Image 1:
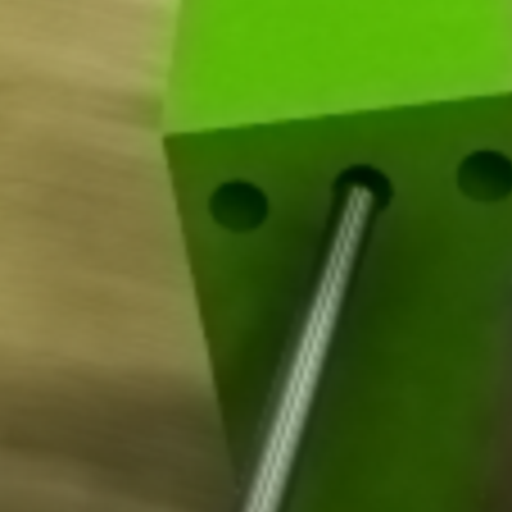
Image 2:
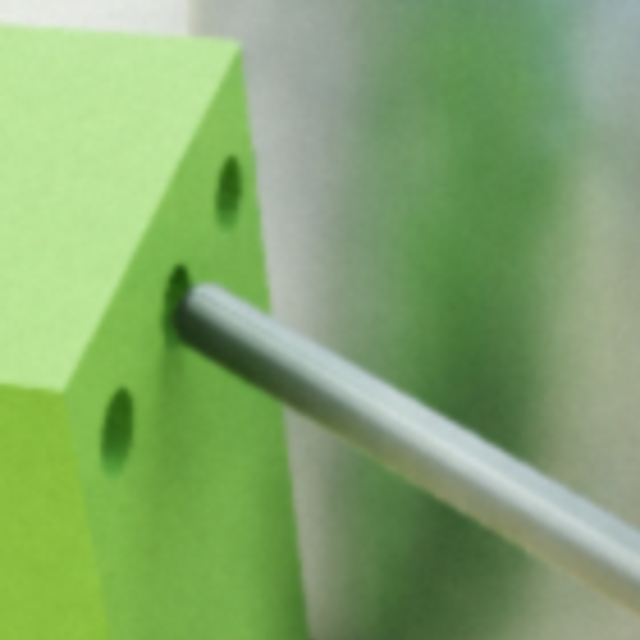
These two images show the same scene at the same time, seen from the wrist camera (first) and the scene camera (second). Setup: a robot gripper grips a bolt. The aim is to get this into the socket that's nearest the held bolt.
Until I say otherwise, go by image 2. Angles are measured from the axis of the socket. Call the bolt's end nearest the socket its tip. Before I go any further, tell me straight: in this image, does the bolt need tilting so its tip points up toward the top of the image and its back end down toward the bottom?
No
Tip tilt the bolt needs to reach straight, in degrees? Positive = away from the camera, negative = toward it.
-5°
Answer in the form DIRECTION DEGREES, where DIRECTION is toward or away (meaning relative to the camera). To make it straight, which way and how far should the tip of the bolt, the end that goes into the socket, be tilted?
toward 5
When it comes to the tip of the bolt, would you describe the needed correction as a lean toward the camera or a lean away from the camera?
Toward
